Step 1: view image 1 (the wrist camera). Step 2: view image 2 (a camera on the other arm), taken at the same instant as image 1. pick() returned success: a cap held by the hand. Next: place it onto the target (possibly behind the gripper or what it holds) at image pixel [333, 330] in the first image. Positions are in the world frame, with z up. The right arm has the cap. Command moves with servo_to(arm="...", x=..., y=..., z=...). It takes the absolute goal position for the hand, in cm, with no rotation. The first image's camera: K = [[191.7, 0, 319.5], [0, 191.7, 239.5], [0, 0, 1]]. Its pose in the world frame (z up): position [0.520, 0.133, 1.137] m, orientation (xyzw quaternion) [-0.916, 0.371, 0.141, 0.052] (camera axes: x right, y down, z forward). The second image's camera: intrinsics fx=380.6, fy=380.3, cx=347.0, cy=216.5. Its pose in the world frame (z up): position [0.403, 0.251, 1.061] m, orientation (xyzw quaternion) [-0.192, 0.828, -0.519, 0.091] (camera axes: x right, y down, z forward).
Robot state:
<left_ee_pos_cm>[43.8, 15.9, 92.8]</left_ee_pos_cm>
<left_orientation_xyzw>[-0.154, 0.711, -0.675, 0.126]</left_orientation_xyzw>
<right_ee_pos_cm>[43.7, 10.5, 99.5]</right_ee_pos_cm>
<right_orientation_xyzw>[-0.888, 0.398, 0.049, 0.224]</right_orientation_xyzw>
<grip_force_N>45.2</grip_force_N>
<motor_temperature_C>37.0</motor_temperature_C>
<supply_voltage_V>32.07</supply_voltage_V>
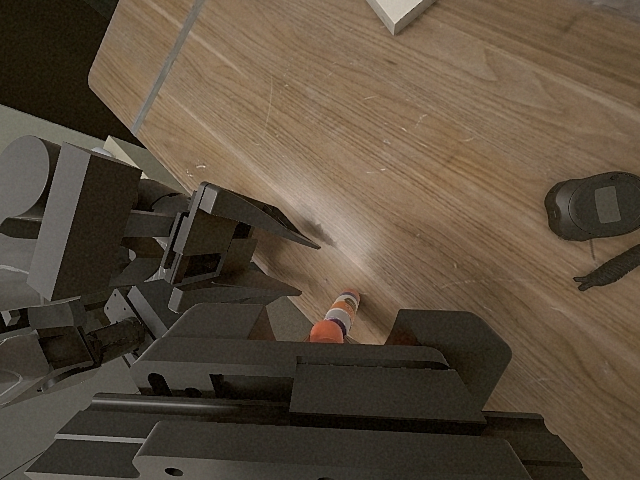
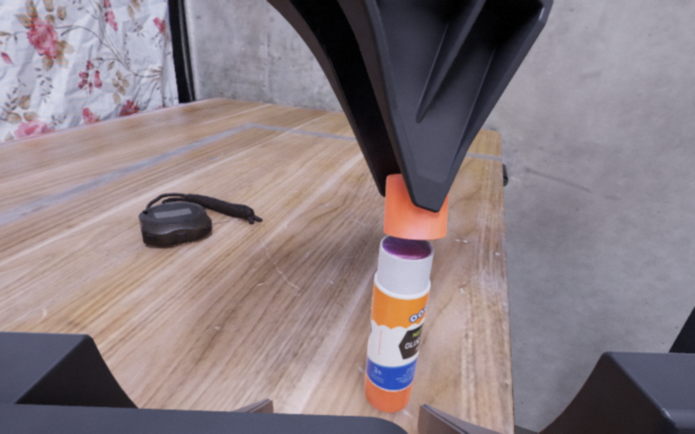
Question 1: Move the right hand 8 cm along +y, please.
servo_to(arm="right", x=43.7, y=18.5, z=99.5)
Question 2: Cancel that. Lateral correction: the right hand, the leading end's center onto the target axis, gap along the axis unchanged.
servo_to(arm="right", x=44.0, y=10.2, z=99.5)
